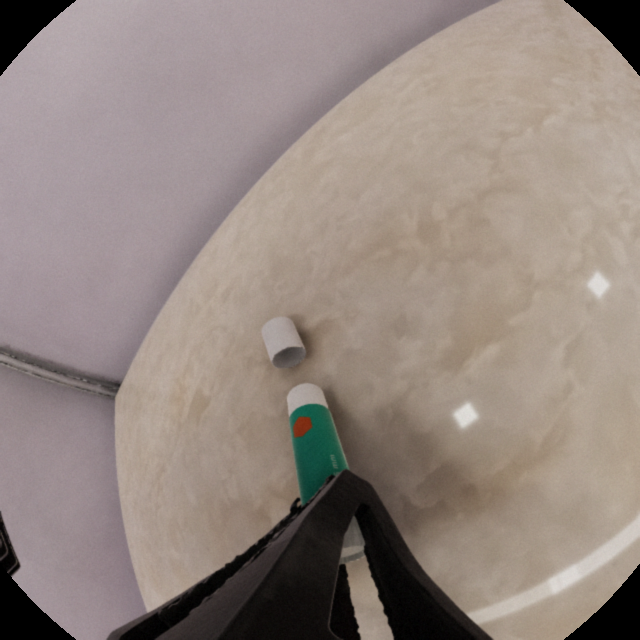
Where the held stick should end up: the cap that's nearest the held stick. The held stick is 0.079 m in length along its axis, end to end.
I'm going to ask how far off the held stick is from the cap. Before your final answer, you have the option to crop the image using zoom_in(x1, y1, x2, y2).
zoom_in(170, 340, 350, 520)
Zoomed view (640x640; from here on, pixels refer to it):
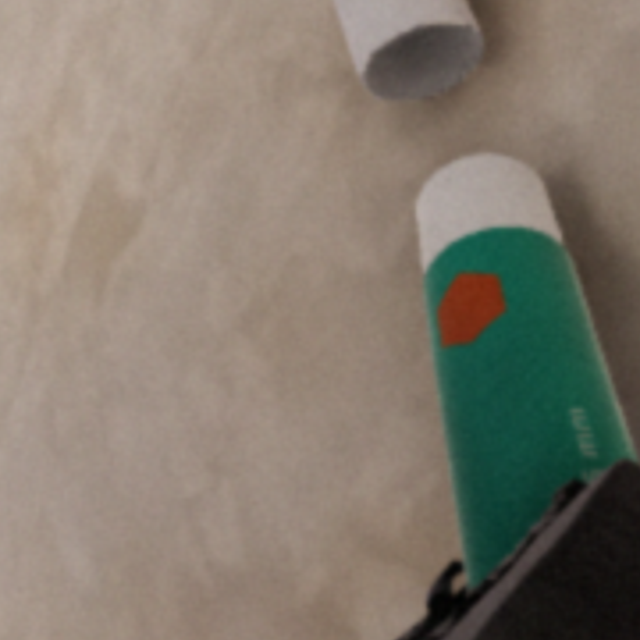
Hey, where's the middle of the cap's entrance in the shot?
[423, 63]
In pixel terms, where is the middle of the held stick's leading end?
[481, 204]
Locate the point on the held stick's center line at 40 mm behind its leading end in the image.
[534, 433]
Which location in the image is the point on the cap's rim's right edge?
[481, 41]
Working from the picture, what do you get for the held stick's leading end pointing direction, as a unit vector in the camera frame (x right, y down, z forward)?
[-0.18, -0.39, 0.90]
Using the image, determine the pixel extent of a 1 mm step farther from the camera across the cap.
3.7
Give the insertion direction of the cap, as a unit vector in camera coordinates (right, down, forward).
[-0.37, -0.70, 0.61]
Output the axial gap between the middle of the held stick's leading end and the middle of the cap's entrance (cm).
2.38 cm
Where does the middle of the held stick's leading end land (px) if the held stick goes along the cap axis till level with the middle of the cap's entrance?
[426, 69]
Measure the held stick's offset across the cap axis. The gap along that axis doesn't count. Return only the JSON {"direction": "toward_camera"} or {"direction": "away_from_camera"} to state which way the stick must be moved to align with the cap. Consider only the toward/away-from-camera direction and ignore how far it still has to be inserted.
{"direction": "toward_camera"}
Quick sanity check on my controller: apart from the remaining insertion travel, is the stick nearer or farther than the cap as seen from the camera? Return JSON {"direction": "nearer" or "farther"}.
{"direction": "farther"}
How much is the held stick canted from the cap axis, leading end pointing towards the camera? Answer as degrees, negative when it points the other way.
-26
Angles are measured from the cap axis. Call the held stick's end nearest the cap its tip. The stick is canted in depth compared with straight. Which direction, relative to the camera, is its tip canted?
Away from the camera
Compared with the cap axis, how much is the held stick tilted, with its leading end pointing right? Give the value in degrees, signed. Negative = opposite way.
6
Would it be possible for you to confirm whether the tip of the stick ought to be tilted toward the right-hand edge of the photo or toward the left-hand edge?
It ought to be tilted toward the left-hand edge.
